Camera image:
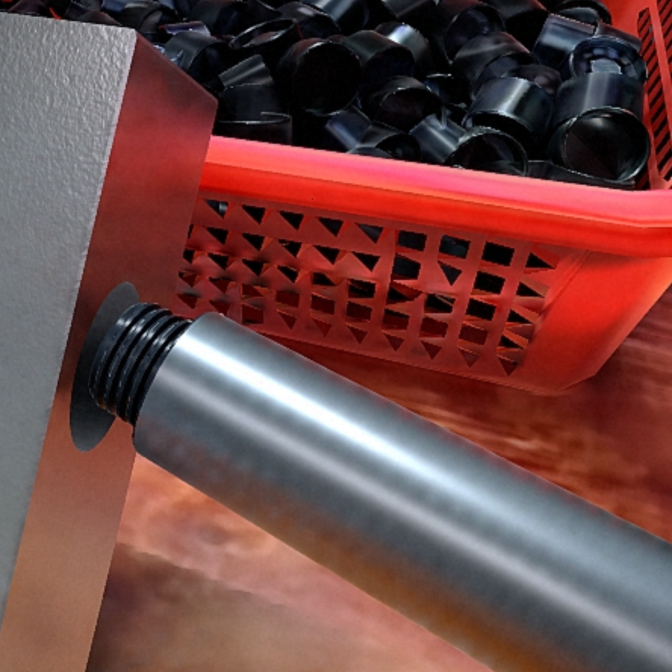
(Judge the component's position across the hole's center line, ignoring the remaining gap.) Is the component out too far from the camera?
No
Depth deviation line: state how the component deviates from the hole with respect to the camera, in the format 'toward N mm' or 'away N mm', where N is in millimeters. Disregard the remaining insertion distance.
toward 11.2 mm
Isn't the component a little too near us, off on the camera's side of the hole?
Yes
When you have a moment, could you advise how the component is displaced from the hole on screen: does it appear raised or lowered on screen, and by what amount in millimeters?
Raised, 3.4 mm
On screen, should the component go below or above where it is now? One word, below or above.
below
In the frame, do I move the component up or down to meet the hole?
down
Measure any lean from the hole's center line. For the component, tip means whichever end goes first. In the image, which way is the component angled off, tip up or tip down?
Tip up
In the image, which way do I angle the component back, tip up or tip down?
Tip down
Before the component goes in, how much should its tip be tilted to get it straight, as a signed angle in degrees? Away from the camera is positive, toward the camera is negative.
-3°
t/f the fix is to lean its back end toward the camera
false
